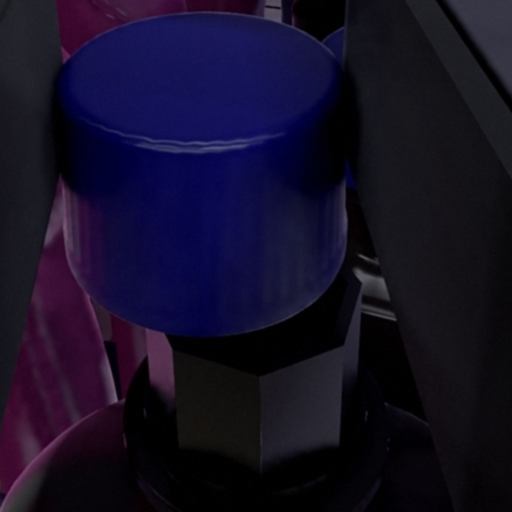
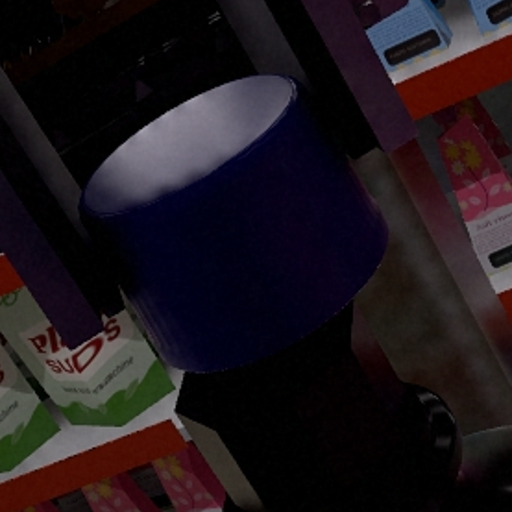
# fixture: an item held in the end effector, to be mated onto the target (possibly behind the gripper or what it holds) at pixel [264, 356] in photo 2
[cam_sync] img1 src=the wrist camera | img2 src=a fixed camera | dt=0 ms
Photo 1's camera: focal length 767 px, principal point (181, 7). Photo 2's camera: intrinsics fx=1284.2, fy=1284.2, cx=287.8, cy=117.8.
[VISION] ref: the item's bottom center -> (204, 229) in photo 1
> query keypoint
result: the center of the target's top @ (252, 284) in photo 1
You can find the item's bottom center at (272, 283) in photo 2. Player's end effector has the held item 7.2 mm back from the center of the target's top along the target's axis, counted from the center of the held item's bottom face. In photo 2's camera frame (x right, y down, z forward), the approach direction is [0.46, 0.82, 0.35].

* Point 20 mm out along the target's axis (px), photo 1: (250, 121)
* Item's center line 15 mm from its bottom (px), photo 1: (200, 103)
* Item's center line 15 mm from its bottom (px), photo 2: (204, 172)
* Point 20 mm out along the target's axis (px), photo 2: (176, 212)
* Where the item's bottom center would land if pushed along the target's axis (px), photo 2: (301, 333)
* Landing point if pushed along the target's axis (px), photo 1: (207, 284)
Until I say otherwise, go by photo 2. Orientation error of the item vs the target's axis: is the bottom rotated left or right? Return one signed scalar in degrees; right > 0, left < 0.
0
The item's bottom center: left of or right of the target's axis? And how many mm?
Right, 4.8 mm
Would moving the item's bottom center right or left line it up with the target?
Left
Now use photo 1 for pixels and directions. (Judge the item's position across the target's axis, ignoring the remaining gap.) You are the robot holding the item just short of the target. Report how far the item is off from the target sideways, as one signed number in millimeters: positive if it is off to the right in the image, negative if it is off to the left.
-4.8 mm
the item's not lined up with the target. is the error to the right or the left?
to the left
